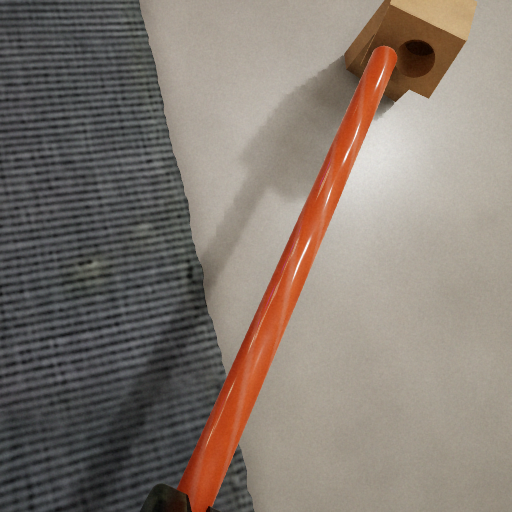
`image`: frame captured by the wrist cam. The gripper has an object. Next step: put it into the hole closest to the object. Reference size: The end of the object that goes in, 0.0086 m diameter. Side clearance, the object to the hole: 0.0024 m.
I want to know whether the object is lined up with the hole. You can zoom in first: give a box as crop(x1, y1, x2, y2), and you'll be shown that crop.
crop(310, 10, 470, 170)
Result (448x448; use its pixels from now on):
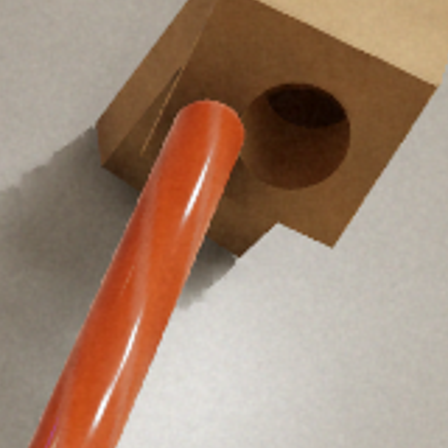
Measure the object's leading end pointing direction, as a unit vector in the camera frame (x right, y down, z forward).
[0.39, -0.82, 0.41]
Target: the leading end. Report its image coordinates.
[209, 129]
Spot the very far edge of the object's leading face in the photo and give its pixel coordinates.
[199, 156]
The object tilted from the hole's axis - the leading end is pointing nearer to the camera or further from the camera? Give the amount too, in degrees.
Nearer, 13°
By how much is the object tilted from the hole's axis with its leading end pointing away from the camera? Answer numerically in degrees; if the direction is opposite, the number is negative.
-13
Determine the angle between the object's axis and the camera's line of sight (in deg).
41°
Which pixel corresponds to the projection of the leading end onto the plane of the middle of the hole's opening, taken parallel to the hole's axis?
[219, 108]
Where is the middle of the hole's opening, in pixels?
[293, 137]
